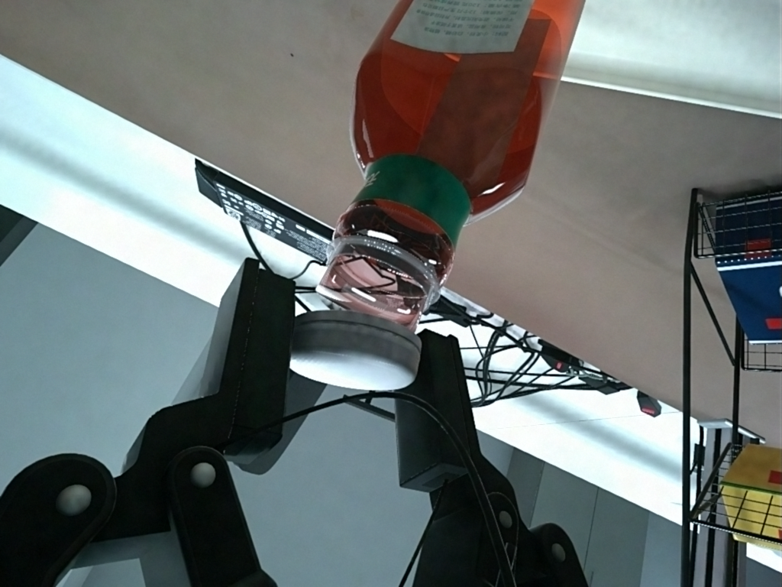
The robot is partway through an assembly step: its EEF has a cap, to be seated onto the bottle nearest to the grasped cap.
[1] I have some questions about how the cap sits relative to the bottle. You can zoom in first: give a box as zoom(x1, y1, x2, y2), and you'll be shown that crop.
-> zoom(250, 230, 480, 460)
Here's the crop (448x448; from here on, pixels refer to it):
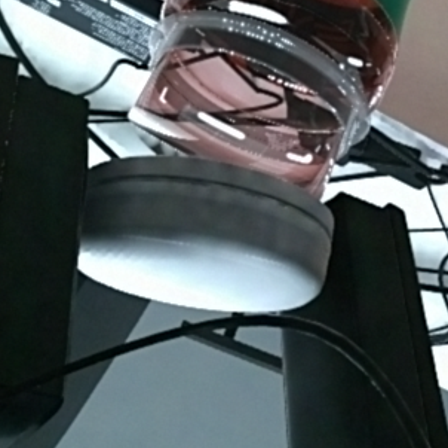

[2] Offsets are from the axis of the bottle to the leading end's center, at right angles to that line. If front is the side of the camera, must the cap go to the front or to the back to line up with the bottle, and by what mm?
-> To the back, 7 mm.

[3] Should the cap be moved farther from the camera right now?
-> Yes

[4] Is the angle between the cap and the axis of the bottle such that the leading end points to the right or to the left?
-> left

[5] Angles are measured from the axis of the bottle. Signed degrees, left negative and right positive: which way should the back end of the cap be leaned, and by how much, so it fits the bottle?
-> -14°

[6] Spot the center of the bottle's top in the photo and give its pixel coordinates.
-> [224, 158]

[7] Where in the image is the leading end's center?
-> [206, 206]

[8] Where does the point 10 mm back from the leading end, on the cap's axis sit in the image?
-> [195, 268]

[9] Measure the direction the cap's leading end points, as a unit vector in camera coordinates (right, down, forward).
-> [0.13, -0.90, 0.42]

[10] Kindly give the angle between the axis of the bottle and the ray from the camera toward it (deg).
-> 70 degrees

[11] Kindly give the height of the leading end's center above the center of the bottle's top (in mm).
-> 11 mm

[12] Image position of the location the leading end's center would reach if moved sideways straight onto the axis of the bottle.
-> [198, 216]

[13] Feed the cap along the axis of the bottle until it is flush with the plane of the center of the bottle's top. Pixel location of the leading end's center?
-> [232, 146]

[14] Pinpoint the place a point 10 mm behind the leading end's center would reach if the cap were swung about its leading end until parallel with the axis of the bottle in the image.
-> [180, 264]
